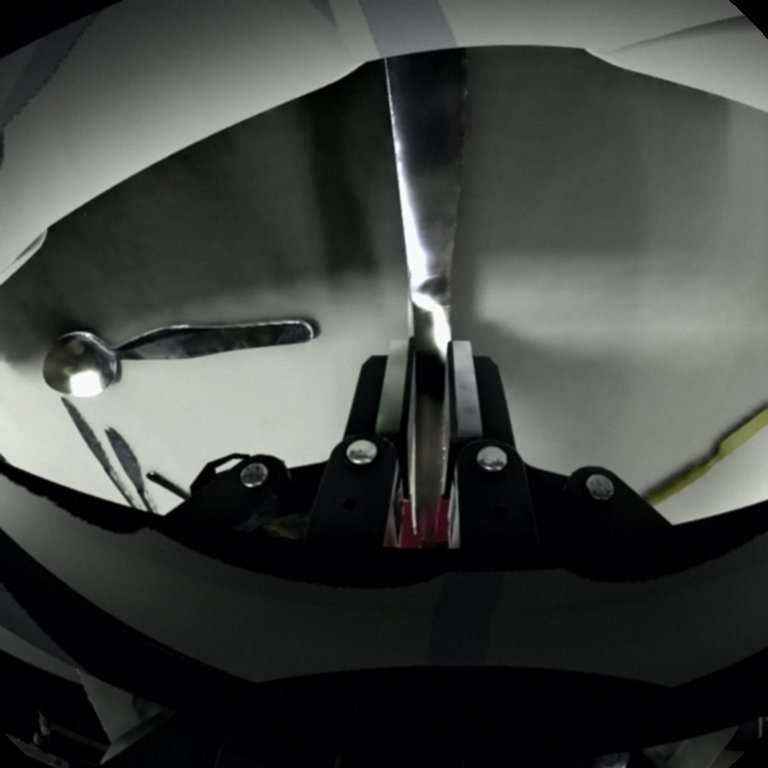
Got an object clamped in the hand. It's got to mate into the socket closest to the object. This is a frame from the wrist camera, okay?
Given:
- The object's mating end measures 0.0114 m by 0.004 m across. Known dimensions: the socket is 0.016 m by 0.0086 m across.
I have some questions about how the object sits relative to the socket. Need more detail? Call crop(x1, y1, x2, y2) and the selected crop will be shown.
crop(360, 470, 460, 570)
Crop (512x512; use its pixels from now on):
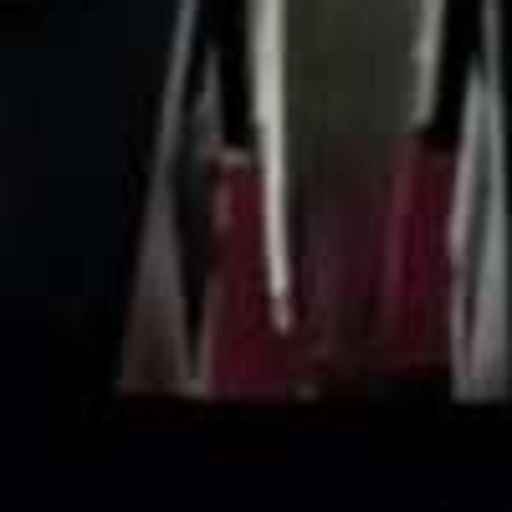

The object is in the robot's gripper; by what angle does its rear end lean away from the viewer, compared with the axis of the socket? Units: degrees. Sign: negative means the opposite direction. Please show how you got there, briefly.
Leading end at (331, 347)
30 mm back along its center line: (339, 172)
If it were straight, that would be at (287, 199)
The difference has a component of 14.5 px away from the viewer
At about 10.76 px/mm, that's 14.5 / 10.76 = 1.3 mm
Its rear end leans asin(1.3 / 30) = 2° that way, so its leading end points toward the viewer
Answer: 2

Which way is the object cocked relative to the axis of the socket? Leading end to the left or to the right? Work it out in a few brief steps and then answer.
Leading end at (331, 347)
30 mm back along its center line: (339, 172)
If it were straight, that would be at (287, 199)
The difference has a component of 57.5 px to the right
At about 12.63 px/mm, that's 57.5 / 12.63 = 4.6 mm
Its rear end leans asin(4.6 / 30) = 9° that way, so its leading end points to the left
Answer: left

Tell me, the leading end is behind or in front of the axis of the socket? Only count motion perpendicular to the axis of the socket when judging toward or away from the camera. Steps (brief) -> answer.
Leading end at (331, 347), socket at (385, 407)
Gap along the axis ≈ 9.6 mm
Pushed straight in, it lands at (343, 385)
Its miss has a component of 32.4 px away from the viewer
Scale that way ≈ 9.25 px/mm
Offset = 32.4 / 9.25 = 3.5 mm
Answer: behind

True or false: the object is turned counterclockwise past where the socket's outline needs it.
True
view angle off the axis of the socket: 22°
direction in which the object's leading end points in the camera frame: [0.07, 0.80, 0.60]
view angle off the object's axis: 28°
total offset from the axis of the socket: 4.8 mm
